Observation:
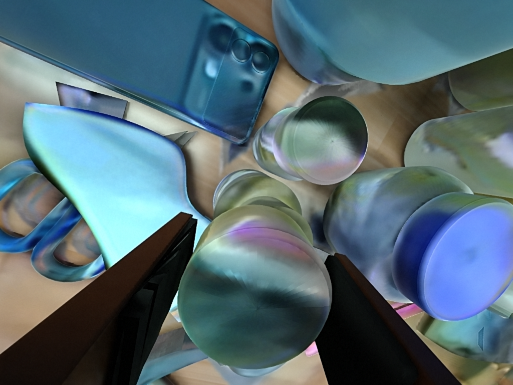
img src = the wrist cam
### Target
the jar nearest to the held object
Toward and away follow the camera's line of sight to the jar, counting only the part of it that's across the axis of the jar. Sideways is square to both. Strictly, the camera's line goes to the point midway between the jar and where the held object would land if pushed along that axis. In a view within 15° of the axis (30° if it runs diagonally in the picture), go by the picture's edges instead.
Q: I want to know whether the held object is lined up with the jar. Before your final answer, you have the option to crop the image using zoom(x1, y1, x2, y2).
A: zoom(110, 165, 330, 385)
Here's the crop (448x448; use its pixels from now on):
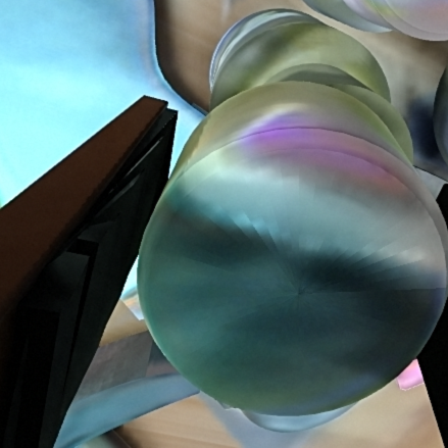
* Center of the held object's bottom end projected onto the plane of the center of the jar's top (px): (285, 180)
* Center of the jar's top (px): (334, 166)
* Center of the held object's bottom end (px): (291, 199)
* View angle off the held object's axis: 33°

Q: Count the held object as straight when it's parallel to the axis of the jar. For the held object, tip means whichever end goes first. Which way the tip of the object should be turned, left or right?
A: It should be turned to the left.

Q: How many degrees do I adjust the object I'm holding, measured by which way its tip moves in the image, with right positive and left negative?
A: -8°
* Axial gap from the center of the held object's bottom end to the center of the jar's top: 7.3 mm
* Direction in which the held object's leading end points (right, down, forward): [-0.05, -0.21, 0.98]
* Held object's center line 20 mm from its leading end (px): (295, 278)
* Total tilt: 8°
